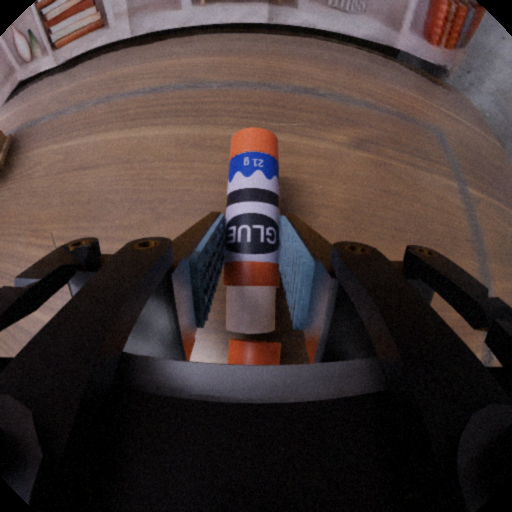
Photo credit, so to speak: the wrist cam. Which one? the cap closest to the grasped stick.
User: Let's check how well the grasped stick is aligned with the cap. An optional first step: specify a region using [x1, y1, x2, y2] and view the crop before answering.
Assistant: [120, 150, 380, 410]
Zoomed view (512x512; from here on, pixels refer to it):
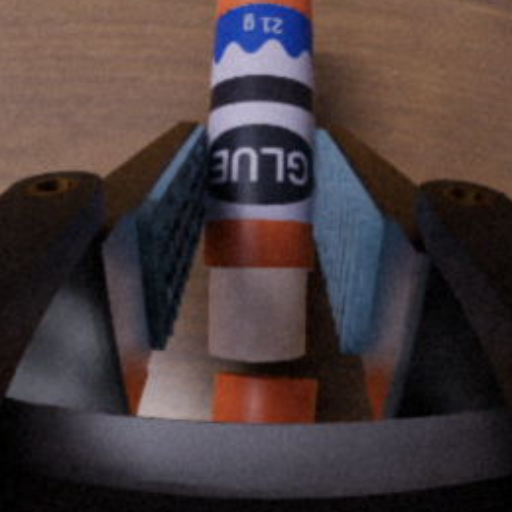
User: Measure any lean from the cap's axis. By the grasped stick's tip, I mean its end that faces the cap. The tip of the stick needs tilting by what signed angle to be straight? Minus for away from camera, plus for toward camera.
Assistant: +11.5°
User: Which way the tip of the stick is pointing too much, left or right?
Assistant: It points too much to the right.
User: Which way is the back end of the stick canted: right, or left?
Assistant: It's canted left.
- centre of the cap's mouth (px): (266, 376)
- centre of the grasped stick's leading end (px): (256, 352)
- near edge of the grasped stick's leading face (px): (255, 361)
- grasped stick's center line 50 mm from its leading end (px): (261, 146)
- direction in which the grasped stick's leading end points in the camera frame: [-0.02, 0.99, -0.13]
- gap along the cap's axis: 6 mm
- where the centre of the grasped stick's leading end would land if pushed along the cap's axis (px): (254, 377)
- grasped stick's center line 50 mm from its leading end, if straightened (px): (274, 160)
